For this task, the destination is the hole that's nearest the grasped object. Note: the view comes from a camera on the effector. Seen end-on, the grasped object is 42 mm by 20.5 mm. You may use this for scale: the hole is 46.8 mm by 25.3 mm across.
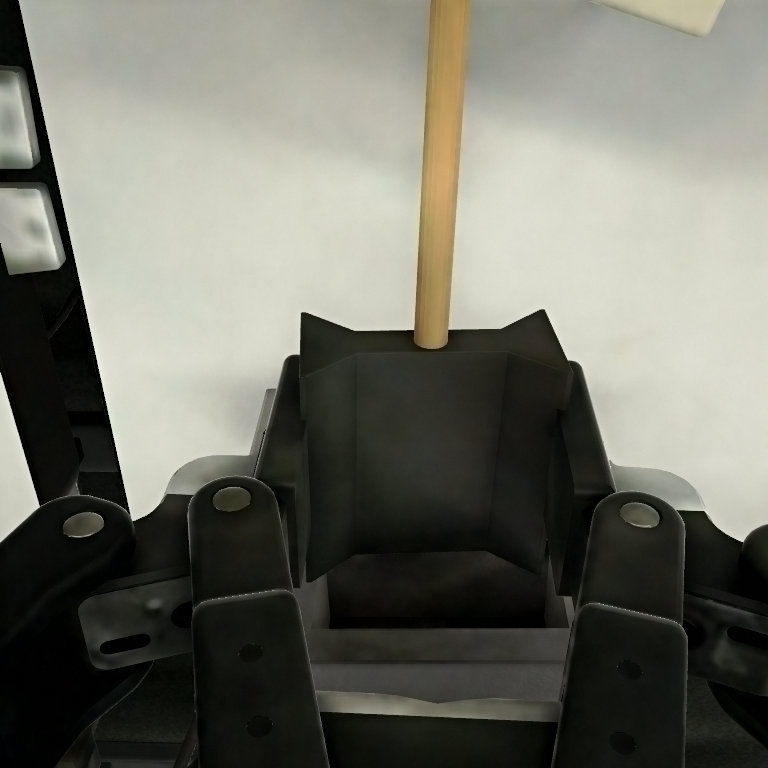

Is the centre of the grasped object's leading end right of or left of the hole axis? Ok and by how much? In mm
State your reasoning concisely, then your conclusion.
Leading end at (418, 541), hole at (437, 578)
Gap along the axis ≈ 9.5 mm
Pushed straight in, it lands at (419, 578)
Its miss has a component of 18.5 px left
Scale that way ≈ 5.18 px/mm
Offset = 18.5 / 5.18 = 3.6 mm
Answer: Left, 3.6 mm
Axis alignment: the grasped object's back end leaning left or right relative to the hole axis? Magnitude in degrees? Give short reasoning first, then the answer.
Leading end at (418, 541)
50 mm back along its center line: (432, 305)
If it were straight, that would be at (415, 302)
The difference has a component of 17.5 px right
At about 6.33 px/mm, that's 17.5 / 6.33 = 2.8 mm
Its back end leans asin(2.8 / 50) = 3° that way, so its leading end points left
Answer: Right, 3°
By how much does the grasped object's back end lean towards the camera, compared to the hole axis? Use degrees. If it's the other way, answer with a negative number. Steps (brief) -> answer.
If it were straight, the grasped object would be seen about 48° from end-on
It's seen about 47° from end-on
Its back end leans 48 - 47 = 1° towards the camera, so its leading end points away from the camera
Answer: 1
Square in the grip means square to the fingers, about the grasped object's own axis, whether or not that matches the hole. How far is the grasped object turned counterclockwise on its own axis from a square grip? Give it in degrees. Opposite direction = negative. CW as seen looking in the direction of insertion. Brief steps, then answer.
Across its leading end, its midline runs from (306, 544) to (529, 537)
Square in the fingers, that would run from (307, 536) to (530, 546)
So it's rolled about 6° counterclockwise
Answer: 6
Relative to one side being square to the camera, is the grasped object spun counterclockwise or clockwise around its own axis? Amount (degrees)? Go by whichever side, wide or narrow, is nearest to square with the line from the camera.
Counterclockwise, 8°
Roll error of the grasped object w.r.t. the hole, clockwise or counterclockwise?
Counterclockwise
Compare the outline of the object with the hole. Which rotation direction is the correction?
Clockwise
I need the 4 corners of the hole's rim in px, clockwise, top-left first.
(322, 535), (551, 534), (569, 628), (311, 628)
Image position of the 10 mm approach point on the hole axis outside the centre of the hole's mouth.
(437, 539)
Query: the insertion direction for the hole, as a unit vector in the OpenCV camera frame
[0.03, 0.85, 0.53]
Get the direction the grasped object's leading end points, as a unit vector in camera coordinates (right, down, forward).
[-0.02, 0.84, 0.55]
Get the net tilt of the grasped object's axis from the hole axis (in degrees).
3°
